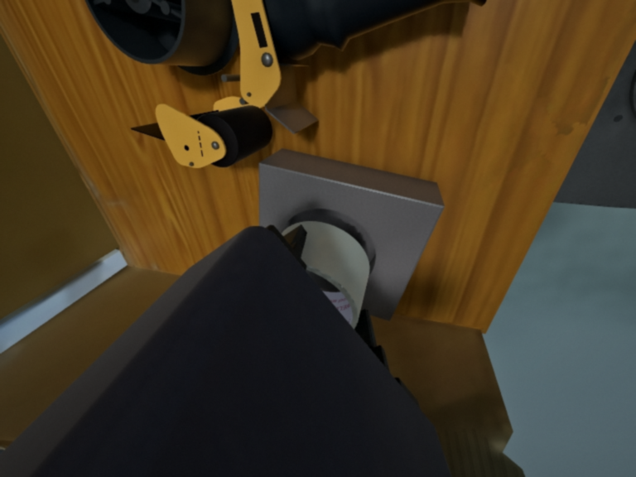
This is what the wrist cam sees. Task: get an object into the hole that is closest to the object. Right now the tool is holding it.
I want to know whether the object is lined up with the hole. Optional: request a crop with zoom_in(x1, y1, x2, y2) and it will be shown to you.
zoom_in(230, 150, 410, 330)
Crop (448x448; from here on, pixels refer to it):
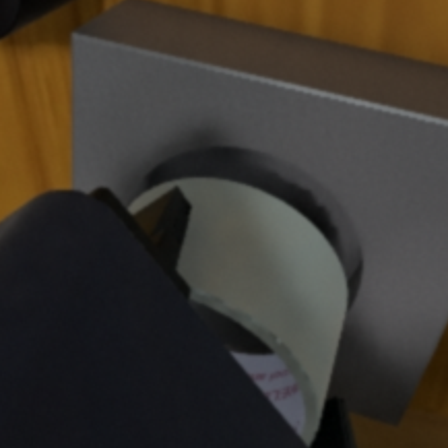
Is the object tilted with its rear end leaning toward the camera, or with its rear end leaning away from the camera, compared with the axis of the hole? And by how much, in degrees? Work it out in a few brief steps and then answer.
Leading end at [226, 278]
20 mm back along its center line: [207, 318]
If it were straight, that would be at [211, 315]
The difference has a component of 4.2 px away from the camera
At about 2.22 px/mm, that's 4.2 / 2.22 = 1.9 mm
Its rear end leans asin(1.9 / 20) = 5° that way, so its leading end points toward the camera
Answer: 5° away
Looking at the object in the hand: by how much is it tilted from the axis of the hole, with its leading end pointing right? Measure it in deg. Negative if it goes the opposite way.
2
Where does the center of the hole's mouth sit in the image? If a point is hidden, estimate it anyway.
[237, 257]
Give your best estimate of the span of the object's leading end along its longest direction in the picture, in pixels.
242
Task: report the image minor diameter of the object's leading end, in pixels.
169
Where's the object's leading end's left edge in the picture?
[118, 229]
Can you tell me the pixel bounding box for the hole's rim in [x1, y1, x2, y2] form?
[123, 146, 362, 349]
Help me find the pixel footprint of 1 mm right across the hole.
2.8
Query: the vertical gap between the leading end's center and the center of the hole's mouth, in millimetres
11.9
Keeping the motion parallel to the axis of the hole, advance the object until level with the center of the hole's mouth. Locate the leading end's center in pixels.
[235, 258]
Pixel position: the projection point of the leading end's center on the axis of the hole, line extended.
[229, 277]
